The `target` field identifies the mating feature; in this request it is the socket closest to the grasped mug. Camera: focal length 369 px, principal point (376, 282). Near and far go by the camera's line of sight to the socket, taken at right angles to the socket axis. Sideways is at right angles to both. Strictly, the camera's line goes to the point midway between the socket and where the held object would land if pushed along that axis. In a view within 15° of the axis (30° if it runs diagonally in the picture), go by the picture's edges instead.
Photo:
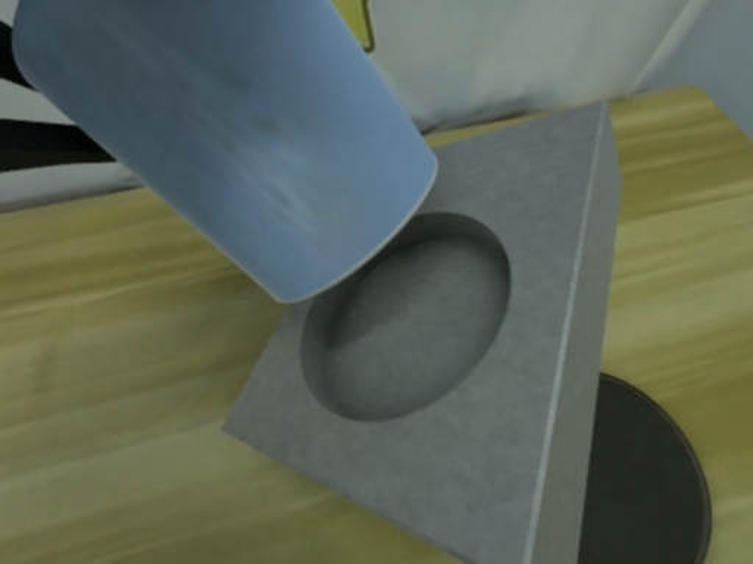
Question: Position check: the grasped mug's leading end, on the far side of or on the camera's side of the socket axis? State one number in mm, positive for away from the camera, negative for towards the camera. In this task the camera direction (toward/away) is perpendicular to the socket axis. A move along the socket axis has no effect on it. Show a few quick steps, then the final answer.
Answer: Leading end at (349, 223), socket at (391, 301)
Gap along the axis ≈ 15.2 mm
Pushed straight in, it lands at (371, 248)
Its miss has a component of 52.0 px away from the camera
Scale that way ≈ 1.61 px/mm
Offset = 52.0 / 1.61 = 32.3 mm
Final answer: 32.3

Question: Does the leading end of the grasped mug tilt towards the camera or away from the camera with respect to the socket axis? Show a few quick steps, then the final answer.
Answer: If it were straight, the grasped mug would be seen about 61° from end-on
It's seen about 73° from end-on
Its rear end leans 73 - 61 = 12° away from the camera, so its leading end points towards the camera
Final answer: Towards
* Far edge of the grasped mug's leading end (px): (331, 207)
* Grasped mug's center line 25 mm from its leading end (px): (305, 173)
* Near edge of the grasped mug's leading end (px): (381, 251)
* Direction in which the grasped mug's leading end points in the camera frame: [0.61, 0.65, 0.45]
